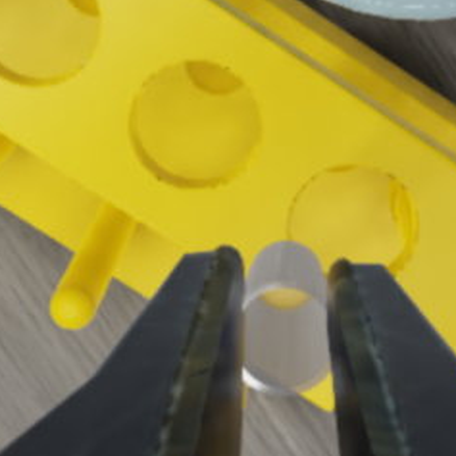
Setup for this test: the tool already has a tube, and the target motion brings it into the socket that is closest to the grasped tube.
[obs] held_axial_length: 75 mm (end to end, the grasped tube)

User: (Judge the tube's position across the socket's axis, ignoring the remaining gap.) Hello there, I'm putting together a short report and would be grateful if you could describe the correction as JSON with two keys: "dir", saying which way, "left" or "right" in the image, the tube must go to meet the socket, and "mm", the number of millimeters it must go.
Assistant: {"dir": "right", "mm": 12}

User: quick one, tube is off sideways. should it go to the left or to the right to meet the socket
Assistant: to the right

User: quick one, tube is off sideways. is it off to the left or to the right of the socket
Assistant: to the left

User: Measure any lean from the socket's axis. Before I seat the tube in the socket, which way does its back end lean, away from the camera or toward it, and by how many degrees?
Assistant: Toward the camera, by 12 degrees.

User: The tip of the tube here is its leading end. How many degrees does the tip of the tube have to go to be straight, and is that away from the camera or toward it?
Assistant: 12°, toward the camera

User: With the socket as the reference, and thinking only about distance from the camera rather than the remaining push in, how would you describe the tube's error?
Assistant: Further from the camera than the target

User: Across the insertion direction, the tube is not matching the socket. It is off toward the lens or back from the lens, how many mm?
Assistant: Back from the lens, 2 mm.

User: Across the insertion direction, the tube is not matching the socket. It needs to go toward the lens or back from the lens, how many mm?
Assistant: Toward the lens, 2 mm.
